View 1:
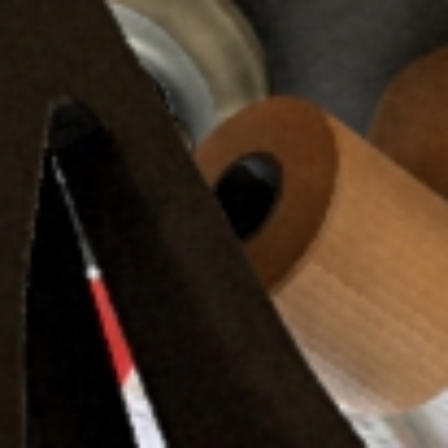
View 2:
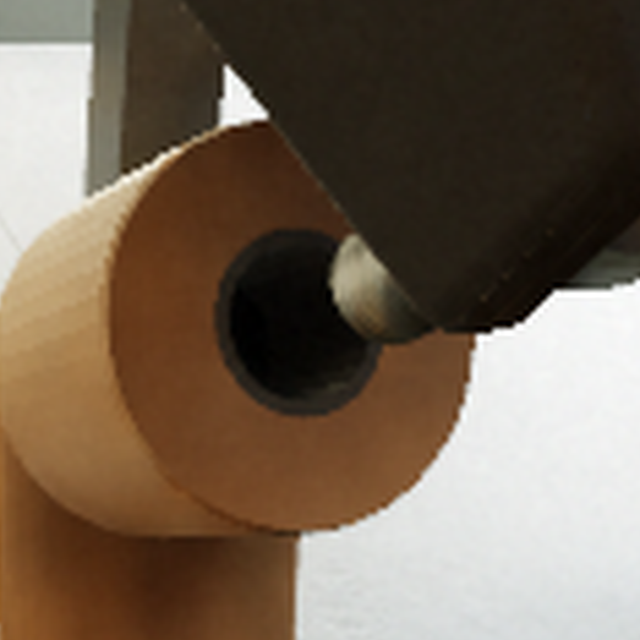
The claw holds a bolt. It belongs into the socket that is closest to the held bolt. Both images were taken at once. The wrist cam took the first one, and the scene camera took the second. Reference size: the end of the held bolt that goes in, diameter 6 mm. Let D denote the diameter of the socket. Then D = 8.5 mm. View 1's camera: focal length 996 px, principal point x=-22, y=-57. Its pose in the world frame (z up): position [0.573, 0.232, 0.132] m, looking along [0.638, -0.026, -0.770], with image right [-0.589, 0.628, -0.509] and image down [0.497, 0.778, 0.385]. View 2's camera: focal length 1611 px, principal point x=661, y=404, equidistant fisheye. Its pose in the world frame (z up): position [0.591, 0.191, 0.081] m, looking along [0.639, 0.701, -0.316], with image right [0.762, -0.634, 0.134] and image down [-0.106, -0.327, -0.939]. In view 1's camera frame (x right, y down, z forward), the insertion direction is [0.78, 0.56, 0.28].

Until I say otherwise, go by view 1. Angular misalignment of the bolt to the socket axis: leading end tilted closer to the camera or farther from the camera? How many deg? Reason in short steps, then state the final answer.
Leading end at x=175, y=155
10 mm back along its center line: x=97, y=107
If it were straight, that would be at x=95, y=99
The difference has a component of 6.0 px closer to the camera
At about 5.22 px/mm, that's 6.0 / 5.22 = 1.1 mm
Its rear end leans asin(1.1 / 10) = 6° that way, so its leading end points farther from the camera
Answer: 6° farther
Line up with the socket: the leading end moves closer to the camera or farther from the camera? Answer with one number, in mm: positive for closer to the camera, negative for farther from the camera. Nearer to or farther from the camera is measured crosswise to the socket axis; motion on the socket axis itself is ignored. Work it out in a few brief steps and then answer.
View 1: leading end at x=175, y=155, socket at x=242, y=198
View 2: leading end at x=378, y=290, socket at x=301, y=322
Let g be the gap along the axis, d the offset away from view 1's camera, and s the offset downward in view 1
s ≈ 0.2 mm
In view 1 it looks 6.9 mm out along the axis: 0.8 g + 0.59 d = 6.9
In view 2 it looks -0.5 mm across the axis (down is positive): 0.8 d - 0.6 s = -0.5
Solving: g = 9.0 mm, d = -0.5 mm
Answer: -0.5
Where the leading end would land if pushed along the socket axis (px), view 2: x=297, y=313
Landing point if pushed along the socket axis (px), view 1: x=243, y=202
